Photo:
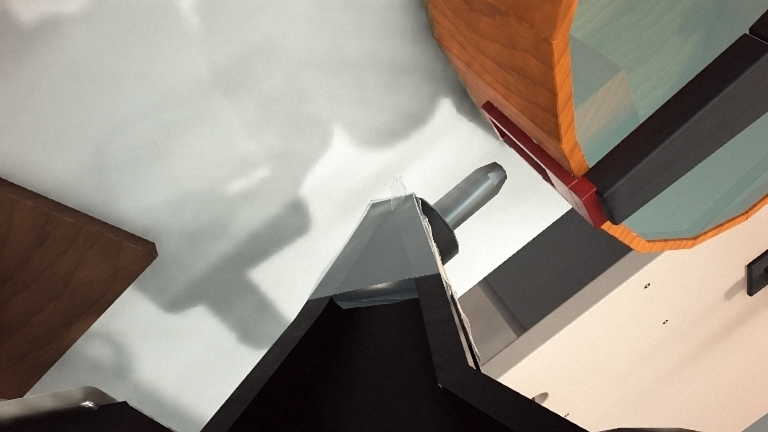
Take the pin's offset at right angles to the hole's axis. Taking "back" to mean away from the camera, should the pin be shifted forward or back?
back
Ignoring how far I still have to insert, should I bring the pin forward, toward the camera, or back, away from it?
I should bring it back.
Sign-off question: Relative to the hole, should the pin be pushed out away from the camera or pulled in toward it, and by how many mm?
Out away from the camera, 13 mm
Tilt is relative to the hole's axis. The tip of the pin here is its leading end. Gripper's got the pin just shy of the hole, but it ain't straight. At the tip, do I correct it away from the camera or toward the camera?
Toward
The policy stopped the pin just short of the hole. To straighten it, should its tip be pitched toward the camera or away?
Its tip should be pitched toward the camera.
